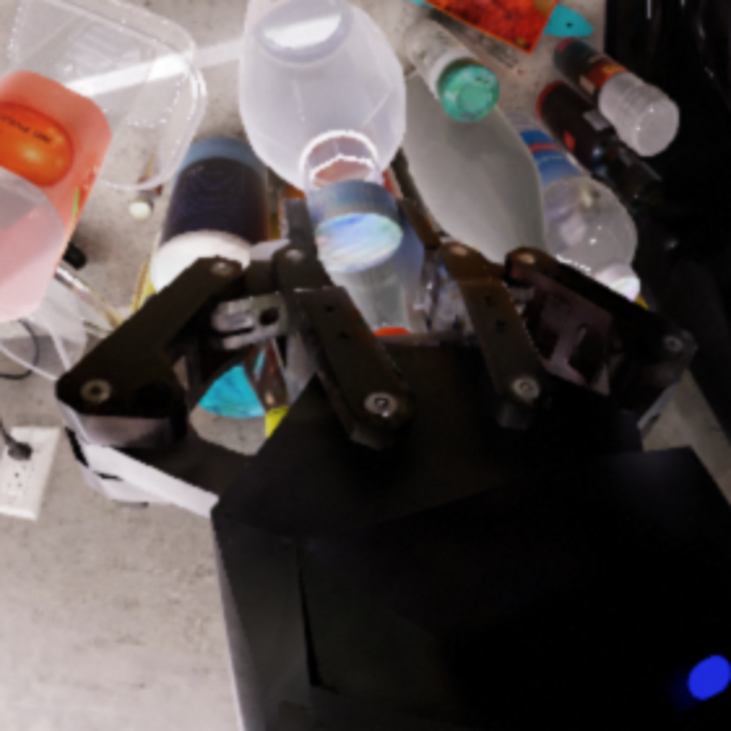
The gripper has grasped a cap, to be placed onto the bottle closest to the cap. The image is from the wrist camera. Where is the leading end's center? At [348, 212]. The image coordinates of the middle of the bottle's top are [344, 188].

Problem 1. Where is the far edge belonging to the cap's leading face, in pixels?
[355, 240]
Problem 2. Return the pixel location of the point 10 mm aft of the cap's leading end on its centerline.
[352, 235]
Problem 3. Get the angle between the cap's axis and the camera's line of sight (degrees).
51°
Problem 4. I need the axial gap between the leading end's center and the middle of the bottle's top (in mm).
6.0 mm
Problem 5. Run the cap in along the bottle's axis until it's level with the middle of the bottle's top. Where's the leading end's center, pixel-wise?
[346, 202]
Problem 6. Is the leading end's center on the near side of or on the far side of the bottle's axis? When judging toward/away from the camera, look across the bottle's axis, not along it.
far side
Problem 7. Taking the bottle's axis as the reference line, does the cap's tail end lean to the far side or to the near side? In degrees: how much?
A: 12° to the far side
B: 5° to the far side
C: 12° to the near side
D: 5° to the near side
A
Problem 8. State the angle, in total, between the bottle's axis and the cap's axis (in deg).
12°
